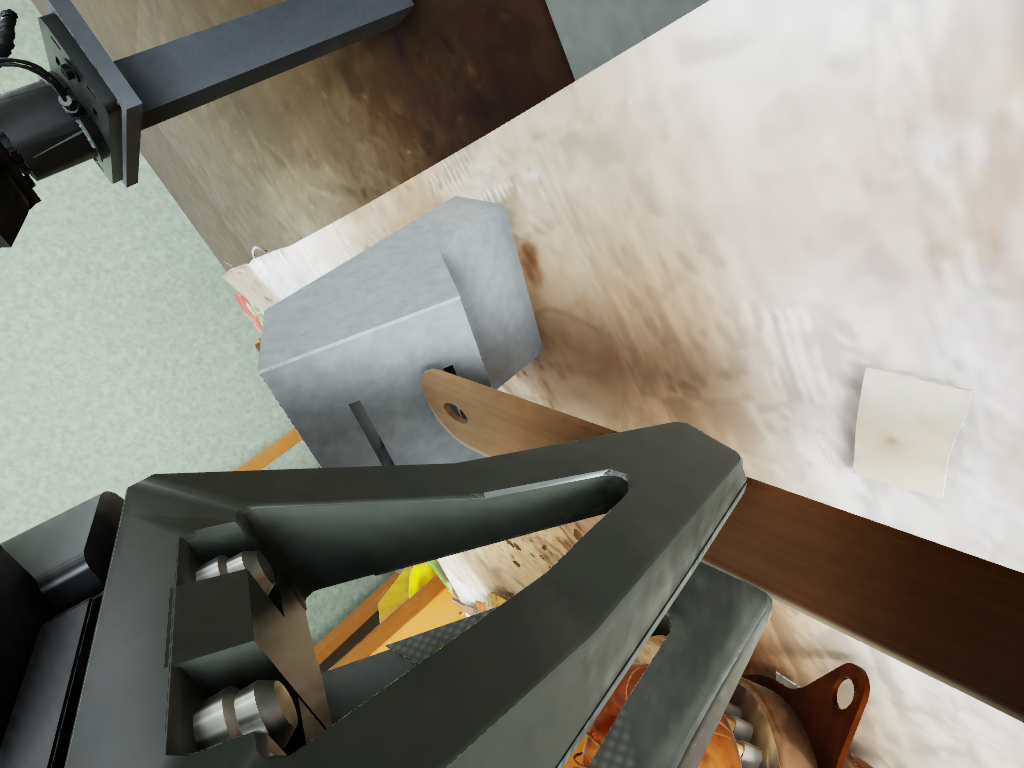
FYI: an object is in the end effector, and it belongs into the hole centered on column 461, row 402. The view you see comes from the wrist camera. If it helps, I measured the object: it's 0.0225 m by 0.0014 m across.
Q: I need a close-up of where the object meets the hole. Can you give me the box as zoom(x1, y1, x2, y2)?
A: zoom(280, 260, 620, 600)
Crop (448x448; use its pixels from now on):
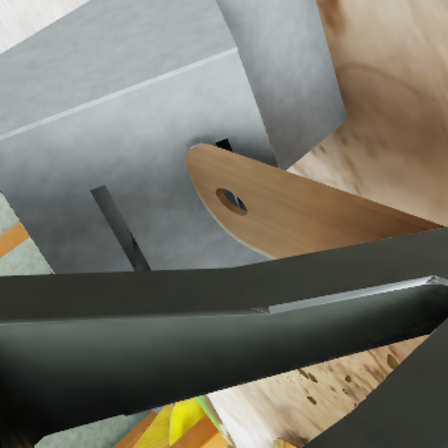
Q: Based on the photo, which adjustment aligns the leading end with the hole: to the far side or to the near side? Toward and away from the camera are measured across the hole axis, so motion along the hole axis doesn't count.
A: Far side
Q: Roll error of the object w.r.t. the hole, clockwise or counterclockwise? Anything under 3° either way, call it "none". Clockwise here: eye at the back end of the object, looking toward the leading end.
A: none
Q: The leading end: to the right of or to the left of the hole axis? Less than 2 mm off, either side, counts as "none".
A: Left
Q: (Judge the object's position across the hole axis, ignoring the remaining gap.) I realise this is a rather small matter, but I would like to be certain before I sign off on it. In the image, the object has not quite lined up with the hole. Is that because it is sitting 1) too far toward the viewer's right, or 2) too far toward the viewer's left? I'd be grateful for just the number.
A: 2
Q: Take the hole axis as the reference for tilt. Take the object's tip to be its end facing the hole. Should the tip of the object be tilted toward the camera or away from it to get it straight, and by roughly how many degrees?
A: Toward the camera, 12°
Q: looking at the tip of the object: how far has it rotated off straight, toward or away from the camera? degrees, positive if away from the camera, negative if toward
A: +12°
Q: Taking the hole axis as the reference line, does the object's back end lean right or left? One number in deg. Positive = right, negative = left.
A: 27
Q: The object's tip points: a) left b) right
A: a
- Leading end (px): (195, 183)
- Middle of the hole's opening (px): (238, 187)
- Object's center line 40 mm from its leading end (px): (332, 241)
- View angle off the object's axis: 35°
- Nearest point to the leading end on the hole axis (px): (241, 194)
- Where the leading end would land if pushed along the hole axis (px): (193, 176)
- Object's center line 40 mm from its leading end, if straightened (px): (238, 333)
